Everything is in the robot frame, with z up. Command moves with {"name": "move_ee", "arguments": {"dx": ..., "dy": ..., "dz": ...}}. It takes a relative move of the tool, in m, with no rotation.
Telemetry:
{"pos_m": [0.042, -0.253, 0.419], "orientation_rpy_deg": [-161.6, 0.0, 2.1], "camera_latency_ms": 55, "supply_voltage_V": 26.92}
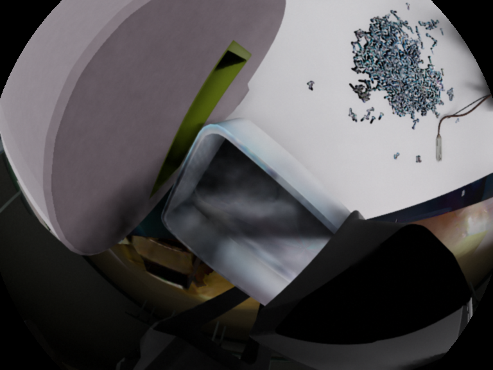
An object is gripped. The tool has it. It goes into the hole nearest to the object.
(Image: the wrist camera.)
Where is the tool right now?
[0.042, -0.253, 0.419]
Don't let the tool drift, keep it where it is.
{"name": "move_ee", "arguments": {"dx": 0.000, "dy": 0.000, "dz": 0.000}}
